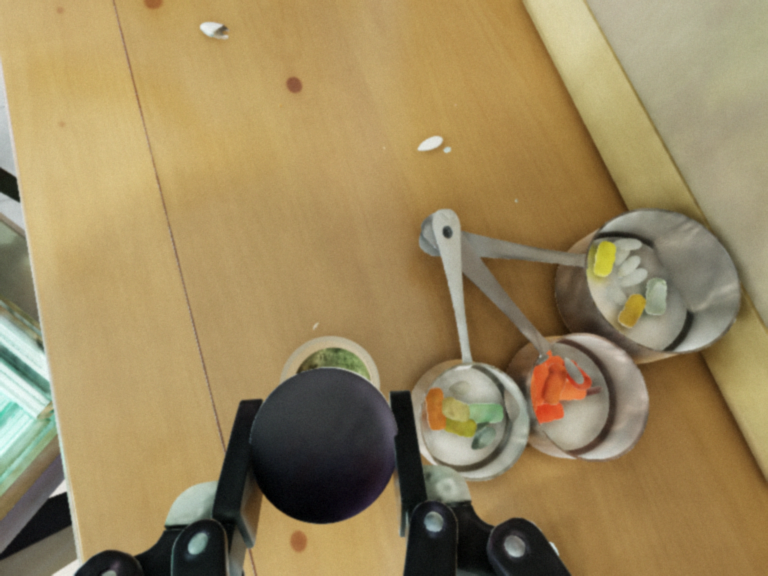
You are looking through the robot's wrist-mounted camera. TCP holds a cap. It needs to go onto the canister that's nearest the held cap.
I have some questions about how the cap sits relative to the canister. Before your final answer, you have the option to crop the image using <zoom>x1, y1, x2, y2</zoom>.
<zoom>200, 250, 520, 570</zoom>
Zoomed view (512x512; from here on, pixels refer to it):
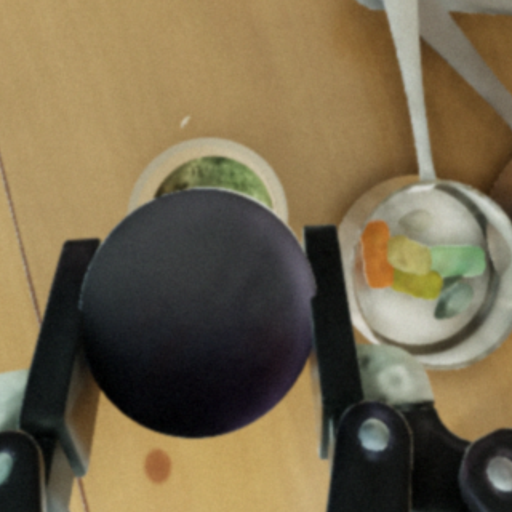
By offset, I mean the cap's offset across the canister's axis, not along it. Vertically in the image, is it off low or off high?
Low
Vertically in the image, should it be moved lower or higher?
Higher
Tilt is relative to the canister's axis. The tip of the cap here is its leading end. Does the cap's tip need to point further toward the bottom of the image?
Yes
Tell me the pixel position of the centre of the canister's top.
(206, 215)
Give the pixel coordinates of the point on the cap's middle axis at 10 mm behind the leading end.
(200, 307)
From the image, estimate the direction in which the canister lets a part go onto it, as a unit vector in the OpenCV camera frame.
[-0.08, 0.25, 0.96]
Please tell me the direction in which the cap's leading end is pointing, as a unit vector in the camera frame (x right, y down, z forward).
[-0.05, 0.18, 0.98]
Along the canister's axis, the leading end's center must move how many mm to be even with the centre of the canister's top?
Can't tell exactly from nearly end-on: about 17 to 34 mm. A look from the side would settle it.
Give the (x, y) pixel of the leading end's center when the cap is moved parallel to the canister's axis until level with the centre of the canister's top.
(209, 287)
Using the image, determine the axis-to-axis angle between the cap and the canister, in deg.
5
